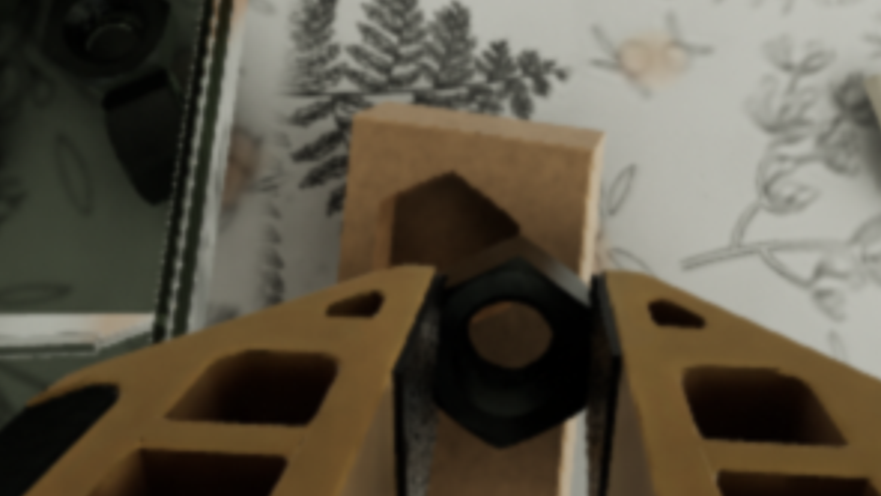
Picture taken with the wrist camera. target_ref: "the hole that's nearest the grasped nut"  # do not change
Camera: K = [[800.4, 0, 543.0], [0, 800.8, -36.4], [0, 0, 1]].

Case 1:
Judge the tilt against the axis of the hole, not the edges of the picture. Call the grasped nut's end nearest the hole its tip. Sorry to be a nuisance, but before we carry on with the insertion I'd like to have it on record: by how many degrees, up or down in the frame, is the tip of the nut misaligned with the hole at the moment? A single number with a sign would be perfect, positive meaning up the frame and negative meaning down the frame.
-5°

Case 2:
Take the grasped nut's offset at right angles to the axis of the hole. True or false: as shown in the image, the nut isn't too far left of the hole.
True

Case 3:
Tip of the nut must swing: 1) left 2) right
2

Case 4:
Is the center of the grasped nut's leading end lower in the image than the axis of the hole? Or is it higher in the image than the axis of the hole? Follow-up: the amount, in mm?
Lower, 4 mm

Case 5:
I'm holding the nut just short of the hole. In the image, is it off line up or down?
down
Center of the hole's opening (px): [444, 253]
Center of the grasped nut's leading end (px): [511, 319]
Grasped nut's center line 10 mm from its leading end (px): [508, 353]
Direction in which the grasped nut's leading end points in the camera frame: [-0.01, 0.09, 1.00]
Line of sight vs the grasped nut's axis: 19°

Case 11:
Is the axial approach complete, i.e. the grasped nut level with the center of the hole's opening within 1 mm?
No
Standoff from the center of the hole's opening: 10 mm
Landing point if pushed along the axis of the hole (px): [528, 287]
